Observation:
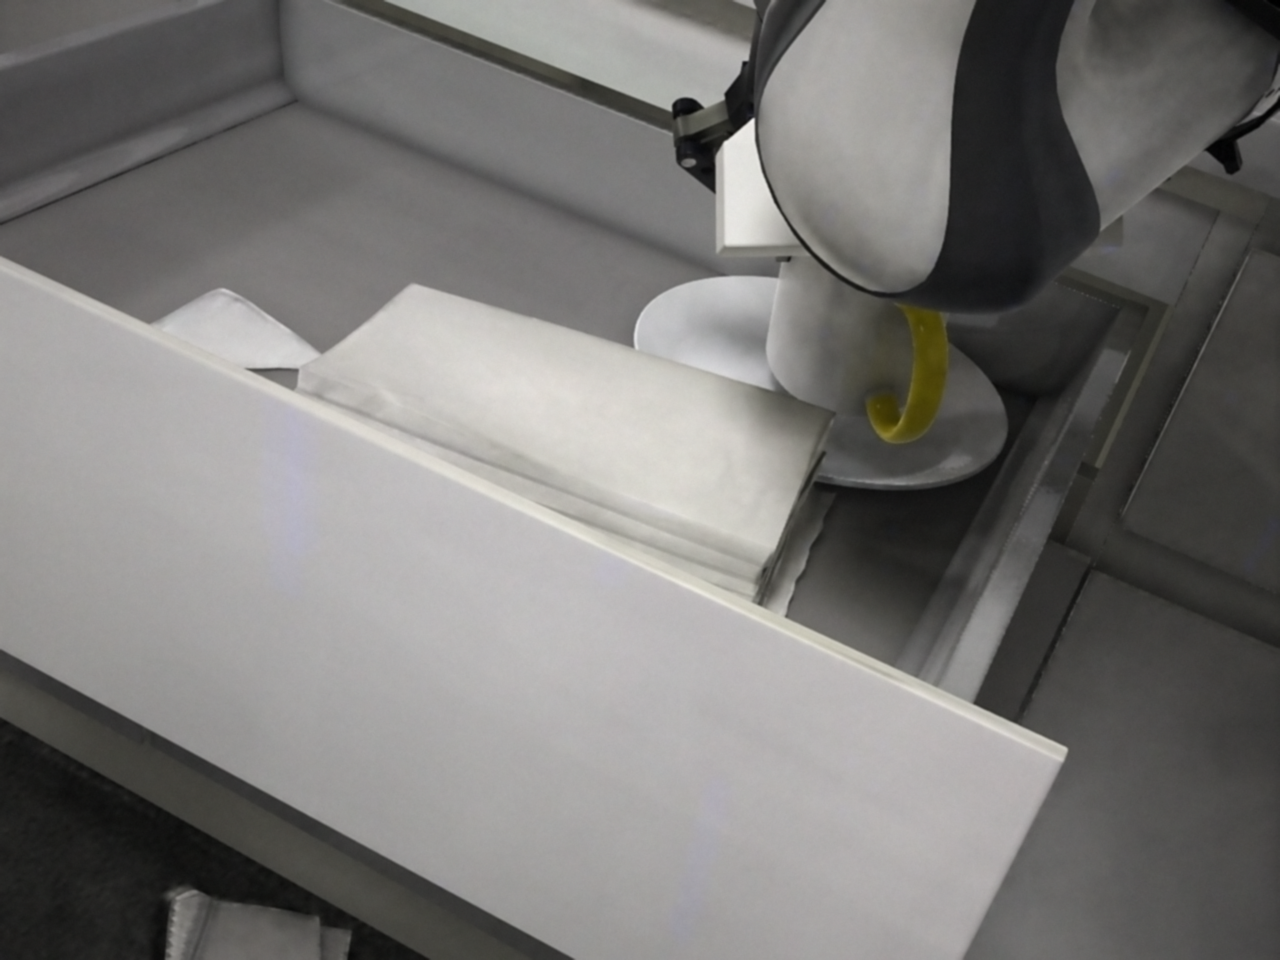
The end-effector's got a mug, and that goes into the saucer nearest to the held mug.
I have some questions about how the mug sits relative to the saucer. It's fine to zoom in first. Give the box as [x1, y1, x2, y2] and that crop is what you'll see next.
[500, 110, 1190, 800]
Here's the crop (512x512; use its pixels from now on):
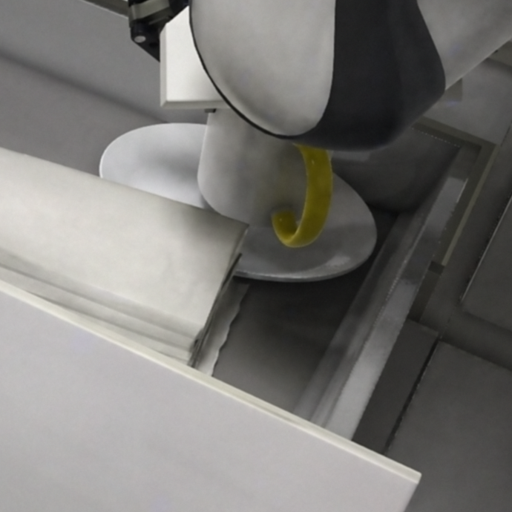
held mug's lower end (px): [257, 184]
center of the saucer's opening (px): [239, 194]
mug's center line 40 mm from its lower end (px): [268, 140]
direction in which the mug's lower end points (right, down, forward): [-0.08, 0.63, 0.77]
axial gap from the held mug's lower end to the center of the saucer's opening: 12 mm
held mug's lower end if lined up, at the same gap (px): [244, 178]
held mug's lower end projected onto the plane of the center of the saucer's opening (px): [252, 199]
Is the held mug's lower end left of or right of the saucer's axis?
right
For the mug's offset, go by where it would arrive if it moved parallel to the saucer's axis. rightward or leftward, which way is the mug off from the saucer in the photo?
rightward
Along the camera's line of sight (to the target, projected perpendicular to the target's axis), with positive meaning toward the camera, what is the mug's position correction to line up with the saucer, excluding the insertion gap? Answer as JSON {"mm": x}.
{"mm": -2}
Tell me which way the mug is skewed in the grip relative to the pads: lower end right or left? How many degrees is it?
left, 2°
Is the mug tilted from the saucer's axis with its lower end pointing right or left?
right
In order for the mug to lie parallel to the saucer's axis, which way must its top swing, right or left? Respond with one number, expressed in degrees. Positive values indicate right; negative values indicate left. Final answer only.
3
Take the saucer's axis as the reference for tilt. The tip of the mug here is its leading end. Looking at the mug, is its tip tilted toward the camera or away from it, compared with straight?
away
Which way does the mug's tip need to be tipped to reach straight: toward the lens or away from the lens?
Toward the lens, by 17°.
